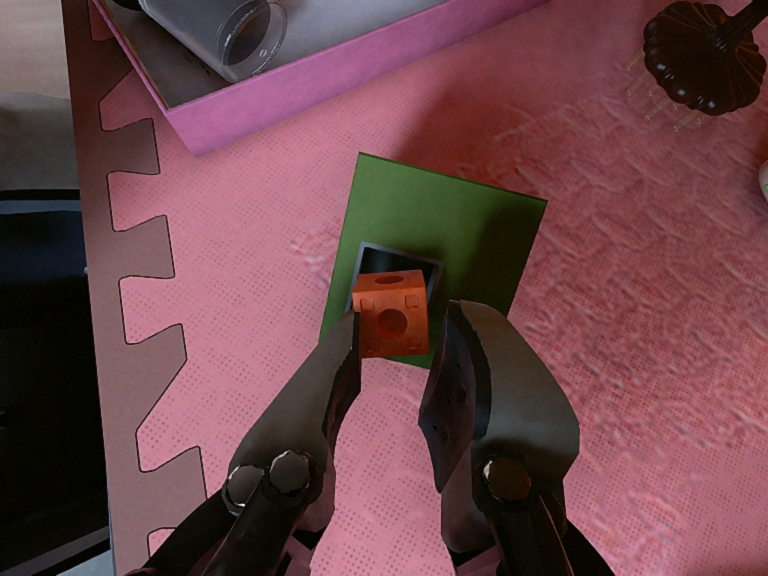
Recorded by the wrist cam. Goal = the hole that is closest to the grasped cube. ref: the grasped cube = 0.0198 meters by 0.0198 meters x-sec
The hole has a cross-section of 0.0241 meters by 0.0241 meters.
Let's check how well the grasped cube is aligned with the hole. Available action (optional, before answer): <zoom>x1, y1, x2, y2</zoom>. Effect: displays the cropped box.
<zoom>290, 220, 470, 400</zoom>
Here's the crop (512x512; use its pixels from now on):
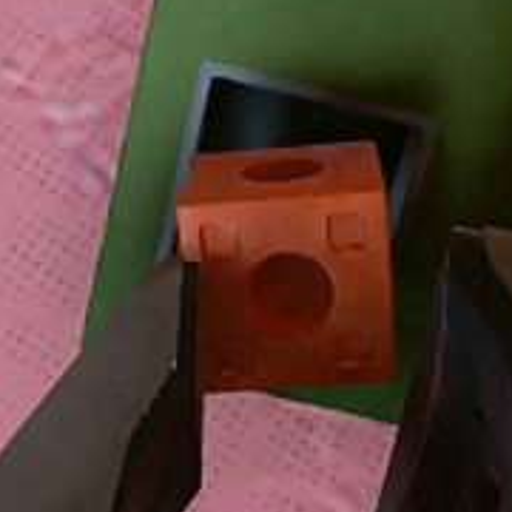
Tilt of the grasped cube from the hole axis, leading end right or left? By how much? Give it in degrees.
0°
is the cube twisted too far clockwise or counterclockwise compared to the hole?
counterclockwise
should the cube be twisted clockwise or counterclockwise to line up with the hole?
clockwise
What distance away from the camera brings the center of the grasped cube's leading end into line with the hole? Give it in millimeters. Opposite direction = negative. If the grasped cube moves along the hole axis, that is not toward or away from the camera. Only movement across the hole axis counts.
-3.1
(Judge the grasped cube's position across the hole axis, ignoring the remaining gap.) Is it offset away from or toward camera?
Away
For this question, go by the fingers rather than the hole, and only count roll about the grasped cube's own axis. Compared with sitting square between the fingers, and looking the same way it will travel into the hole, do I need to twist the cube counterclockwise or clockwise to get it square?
clockwise
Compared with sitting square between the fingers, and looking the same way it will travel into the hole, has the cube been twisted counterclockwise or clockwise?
counterclockwise
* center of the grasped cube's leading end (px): x=292, y=231
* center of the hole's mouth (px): x=291, y=203
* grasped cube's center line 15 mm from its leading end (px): x=289, y=278
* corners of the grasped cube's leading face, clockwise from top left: x=195, y=154, x=374, y=139, x=385, y=307, x=214, y=319
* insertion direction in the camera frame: [0.04, -0.27, 0.96]
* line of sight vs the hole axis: 16°
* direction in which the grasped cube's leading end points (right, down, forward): [0.04, -0.27, 0.96]
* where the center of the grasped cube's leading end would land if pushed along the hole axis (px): x=292, y=230
